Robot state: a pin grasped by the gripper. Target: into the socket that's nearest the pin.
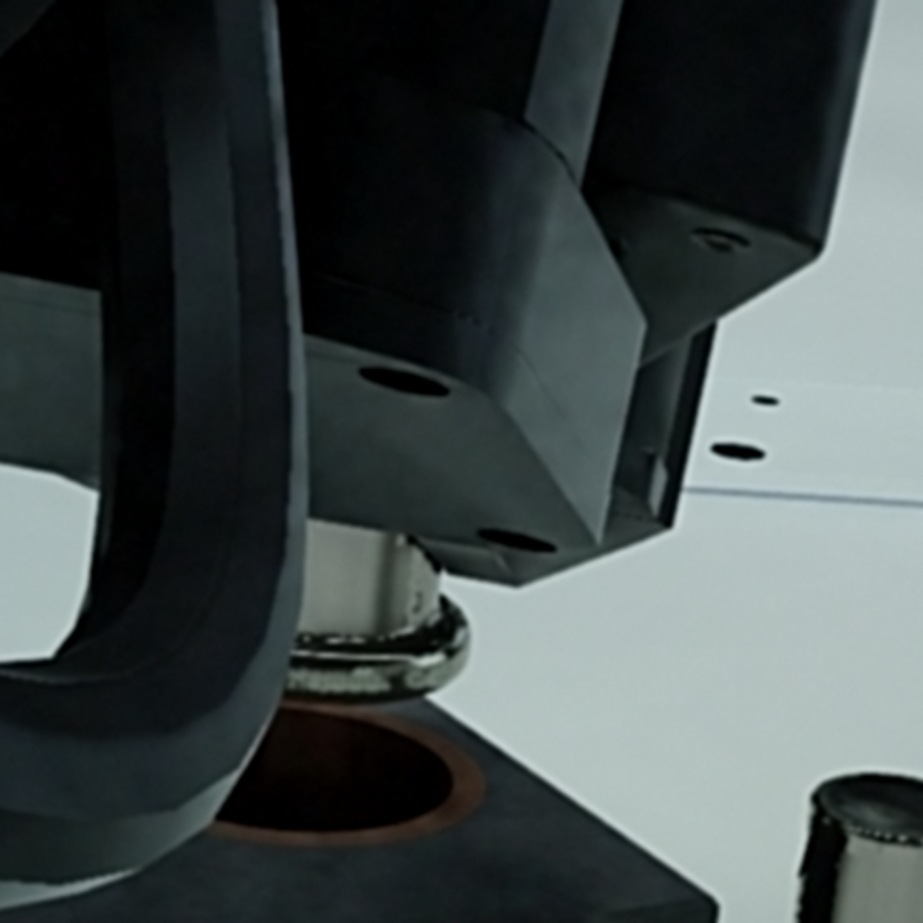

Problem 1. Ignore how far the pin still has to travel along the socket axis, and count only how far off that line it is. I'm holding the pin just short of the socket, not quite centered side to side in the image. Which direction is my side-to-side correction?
Leftward.

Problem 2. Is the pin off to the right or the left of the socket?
It's off to the right.

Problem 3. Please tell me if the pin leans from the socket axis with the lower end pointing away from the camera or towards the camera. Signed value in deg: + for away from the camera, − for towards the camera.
0

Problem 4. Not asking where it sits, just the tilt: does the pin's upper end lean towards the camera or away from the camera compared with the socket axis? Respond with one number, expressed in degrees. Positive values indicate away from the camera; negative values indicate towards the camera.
0

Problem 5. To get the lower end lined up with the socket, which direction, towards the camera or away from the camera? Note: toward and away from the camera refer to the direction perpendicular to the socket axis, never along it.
towards

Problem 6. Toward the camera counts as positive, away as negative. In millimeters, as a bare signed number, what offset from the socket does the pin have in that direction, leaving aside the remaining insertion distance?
-2.0
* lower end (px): (310, 655)
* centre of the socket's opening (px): (287, 766)
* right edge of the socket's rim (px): (453, 782)
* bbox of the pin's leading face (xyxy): [150, 602, 467, 711]
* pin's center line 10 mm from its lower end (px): (322, 538)
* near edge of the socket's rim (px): (280, 830)
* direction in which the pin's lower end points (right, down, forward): [-0.13, 0.95, 0.30]
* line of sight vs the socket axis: 68°
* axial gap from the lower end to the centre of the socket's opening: 0.0091 m
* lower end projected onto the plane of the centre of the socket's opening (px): (299, 759)
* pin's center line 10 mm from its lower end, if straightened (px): (321, 538)
